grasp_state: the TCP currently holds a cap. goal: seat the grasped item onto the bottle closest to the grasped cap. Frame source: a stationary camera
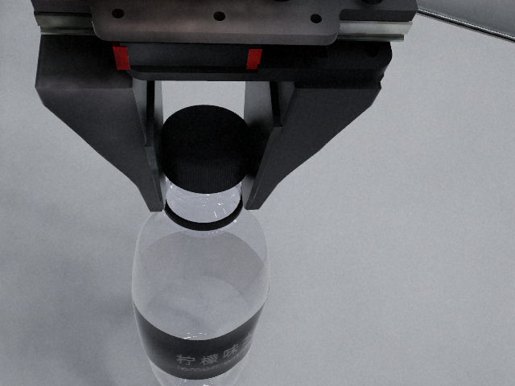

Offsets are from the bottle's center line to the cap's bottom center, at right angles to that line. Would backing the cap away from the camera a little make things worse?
No
